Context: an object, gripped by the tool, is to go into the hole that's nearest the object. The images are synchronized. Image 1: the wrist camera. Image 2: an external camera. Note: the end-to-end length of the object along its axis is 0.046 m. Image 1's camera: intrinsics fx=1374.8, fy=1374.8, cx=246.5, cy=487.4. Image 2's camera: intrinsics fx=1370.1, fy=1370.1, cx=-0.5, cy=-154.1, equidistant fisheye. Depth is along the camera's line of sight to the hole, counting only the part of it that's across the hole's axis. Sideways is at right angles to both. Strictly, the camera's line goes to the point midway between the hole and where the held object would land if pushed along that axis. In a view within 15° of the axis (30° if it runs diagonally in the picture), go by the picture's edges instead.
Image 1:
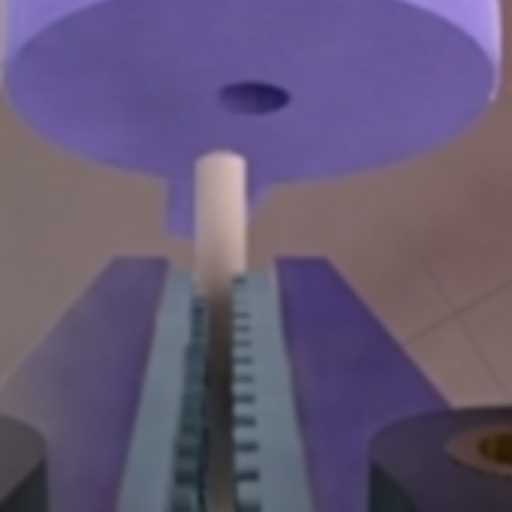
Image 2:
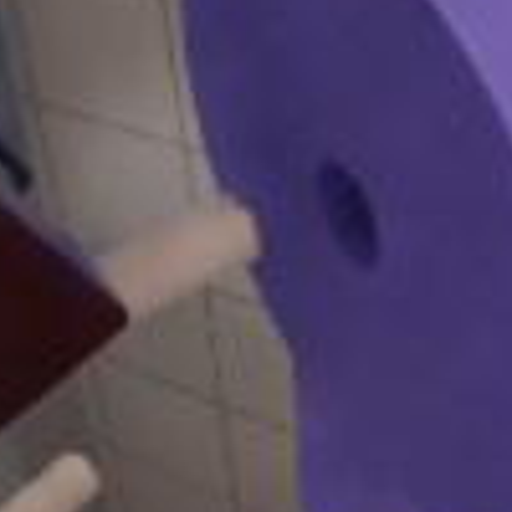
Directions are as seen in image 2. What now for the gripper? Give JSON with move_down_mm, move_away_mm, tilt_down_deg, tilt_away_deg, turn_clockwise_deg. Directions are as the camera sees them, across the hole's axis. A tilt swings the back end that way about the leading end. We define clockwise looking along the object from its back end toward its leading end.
{"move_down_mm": 1.9, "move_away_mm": -1.9, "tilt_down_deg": -4, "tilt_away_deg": -4, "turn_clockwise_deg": 0}
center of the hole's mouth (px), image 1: (250, 99)
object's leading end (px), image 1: (220, 156)
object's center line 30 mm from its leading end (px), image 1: (222, 504)
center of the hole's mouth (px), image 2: (346, 214)
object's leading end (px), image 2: (247, 224)
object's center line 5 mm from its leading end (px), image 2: (171, 262)
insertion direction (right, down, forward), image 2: [0.92, -0.29, 0.25]
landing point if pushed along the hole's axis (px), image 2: (323, 191)
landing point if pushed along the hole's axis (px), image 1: (220, 99)
